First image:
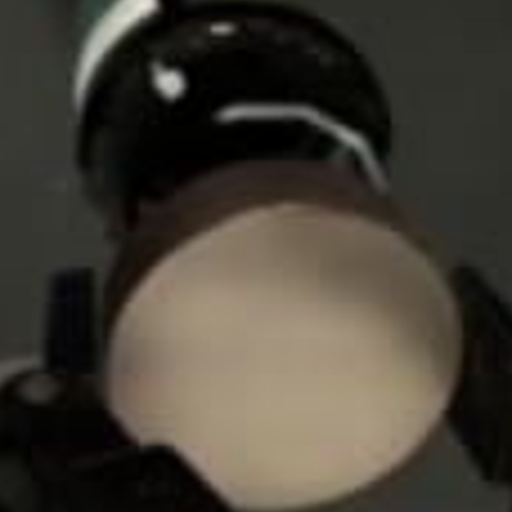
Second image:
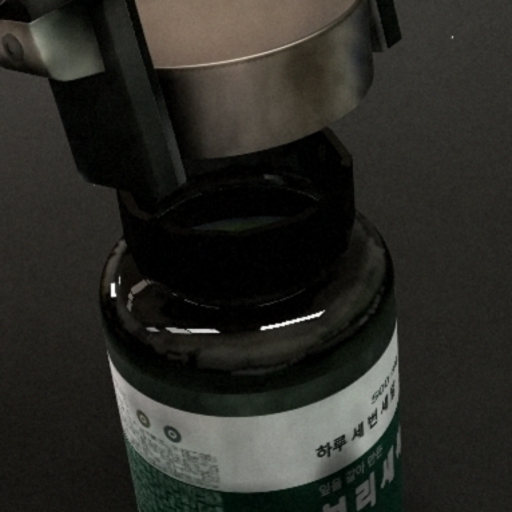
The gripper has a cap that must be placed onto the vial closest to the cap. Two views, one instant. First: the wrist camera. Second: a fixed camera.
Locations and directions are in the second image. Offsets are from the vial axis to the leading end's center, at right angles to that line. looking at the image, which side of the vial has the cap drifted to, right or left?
right

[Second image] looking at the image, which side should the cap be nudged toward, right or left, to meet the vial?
left

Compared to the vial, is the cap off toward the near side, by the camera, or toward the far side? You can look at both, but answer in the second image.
Toward the near side, 3.9 mm.

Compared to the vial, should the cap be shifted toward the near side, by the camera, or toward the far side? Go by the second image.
Toward the far side, 3.9 mm.

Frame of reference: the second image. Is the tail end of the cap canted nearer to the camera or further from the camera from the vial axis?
further

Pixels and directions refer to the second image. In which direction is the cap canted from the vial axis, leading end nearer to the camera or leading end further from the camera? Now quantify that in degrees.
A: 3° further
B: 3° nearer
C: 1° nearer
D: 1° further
B

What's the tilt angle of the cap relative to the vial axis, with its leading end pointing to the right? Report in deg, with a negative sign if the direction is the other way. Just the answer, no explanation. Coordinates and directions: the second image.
4

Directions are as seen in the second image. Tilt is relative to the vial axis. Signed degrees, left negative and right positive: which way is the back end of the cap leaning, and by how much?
-4°
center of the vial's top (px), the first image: [260, 227]
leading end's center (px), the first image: [269, 312]
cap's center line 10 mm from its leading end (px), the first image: [279, 346]
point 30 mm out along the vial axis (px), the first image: [291, 327]
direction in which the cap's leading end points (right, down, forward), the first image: [-0.03, -0.50, 0.86]
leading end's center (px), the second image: [233, 88]
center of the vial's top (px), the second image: [233, 168]
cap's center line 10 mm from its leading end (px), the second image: [224, 40]
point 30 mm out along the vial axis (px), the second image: [218, 34]
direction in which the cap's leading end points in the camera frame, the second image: [0.14, 0.83, 0.54]
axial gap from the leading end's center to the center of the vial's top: 20.4 mm
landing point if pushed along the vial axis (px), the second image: [243, 178]
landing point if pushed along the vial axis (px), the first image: [250, 246]

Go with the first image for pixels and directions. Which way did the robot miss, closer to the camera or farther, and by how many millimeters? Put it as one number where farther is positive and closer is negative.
+3.3 mm

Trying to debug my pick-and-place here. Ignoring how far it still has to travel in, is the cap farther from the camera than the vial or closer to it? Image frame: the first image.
Farther
